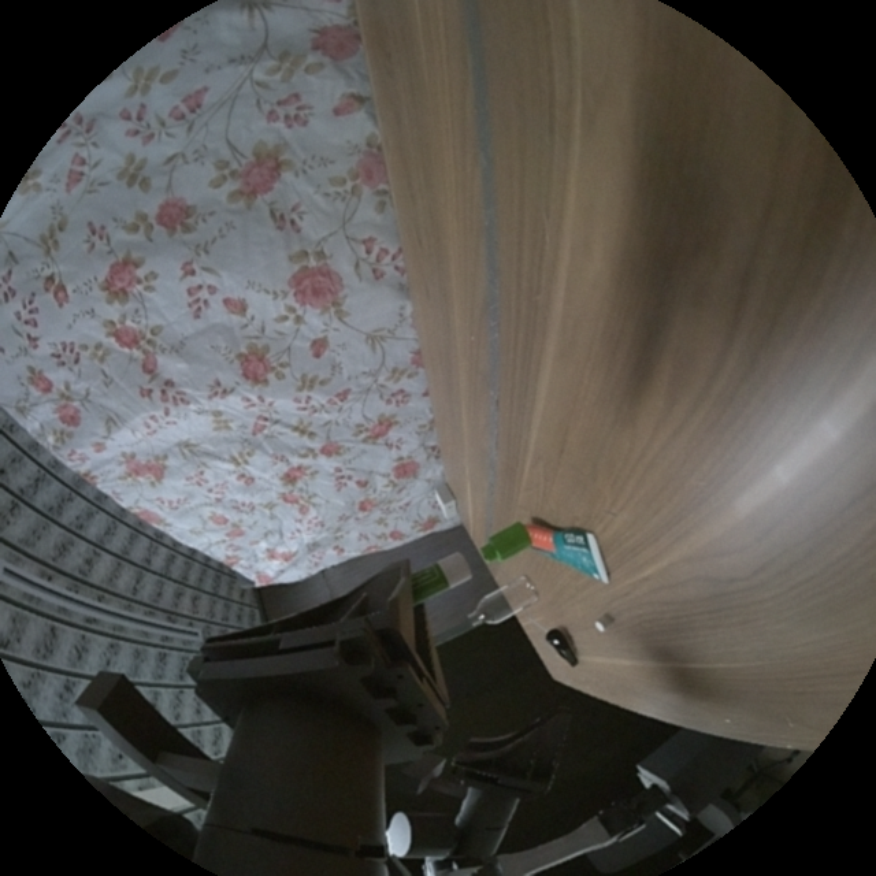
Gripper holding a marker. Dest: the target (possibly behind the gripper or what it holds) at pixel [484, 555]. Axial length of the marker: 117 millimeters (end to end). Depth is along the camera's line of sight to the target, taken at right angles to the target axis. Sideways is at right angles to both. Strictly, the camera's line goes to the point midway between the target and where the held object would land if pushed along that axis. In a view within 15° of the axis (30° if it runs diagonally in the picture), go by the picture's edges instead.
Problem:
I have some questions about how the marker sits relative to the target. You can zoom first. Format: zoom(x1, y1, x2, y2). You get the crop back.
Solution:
zoom(380, 480, 520, 620)
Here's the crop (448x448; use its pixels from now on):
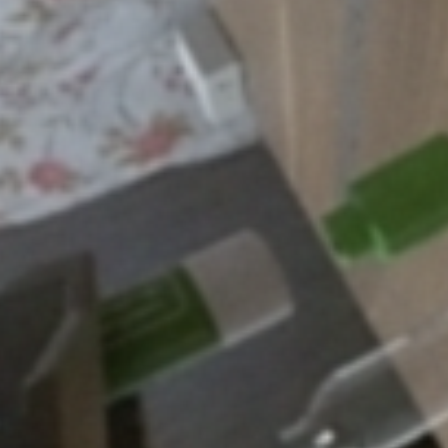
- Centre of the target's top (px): [333, 242]
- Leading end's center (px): [270, 270]
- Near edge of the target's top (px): [337, 240]
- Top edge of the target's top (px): [320, 216]
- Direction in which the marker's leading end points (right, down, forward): [0.89, -0.36, 0.27]
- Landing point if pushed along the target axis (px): [332, 238]
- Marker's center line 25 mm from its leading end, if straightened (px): [144, 332]

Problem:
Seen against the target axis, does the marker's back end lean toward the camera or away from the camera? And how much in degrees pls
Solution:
Toward, 6°

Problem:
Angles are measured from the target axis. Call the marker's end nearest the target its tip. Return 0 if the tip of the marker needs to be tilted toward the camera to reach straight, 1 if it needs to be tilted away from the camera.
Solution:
0
